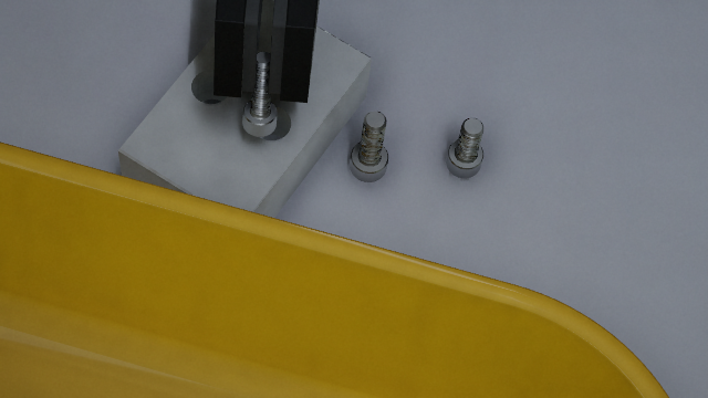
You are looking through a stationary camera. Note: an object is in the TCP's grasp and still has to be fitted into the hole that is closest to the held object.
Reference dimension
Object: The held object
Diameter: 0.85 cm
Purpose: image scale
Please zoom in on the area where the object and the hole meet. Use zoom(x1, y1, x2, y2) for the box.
zoom(170, 30, 370, 230)
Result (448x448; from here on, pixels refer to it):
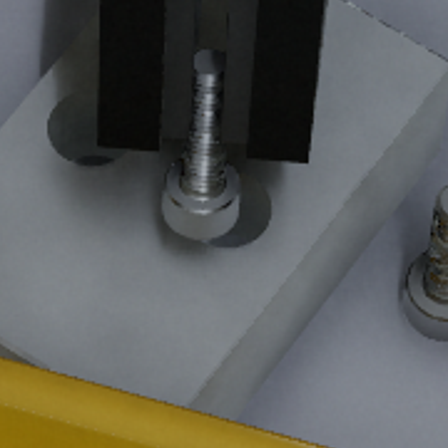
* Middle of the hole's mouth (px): (227, 209)
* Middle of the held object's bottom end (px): (200, 212)
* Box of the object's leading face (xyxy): [162, 183, 238, 242]
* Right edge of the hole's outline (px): (272, 210)
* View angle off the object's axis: 38°
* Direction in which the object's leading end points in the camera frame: [-0.09, 0.58, 0.81]
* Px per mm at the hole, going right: 8.8
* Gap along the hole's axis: 6.7 mm
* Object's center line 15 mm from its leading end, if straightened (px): (202, 145)
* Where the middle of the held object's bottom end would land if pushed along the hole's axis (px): (199, 241)

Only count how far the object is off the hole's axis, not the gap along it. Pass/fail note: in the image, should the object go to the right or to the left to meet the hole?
To the right

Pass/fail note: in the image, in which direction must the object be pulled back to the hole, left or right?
Right

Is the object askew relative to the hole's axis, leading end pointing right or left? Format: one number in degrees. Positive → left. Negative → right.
1

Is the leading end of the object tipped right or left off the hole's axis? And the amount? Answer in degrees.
1° left

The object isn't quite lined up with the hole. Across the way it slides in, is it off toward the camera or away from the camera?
toward

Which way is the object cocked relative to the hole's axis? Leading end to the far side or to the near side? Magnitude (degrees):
9° to the near side

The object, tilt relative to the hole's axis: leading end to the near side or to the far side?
Near side
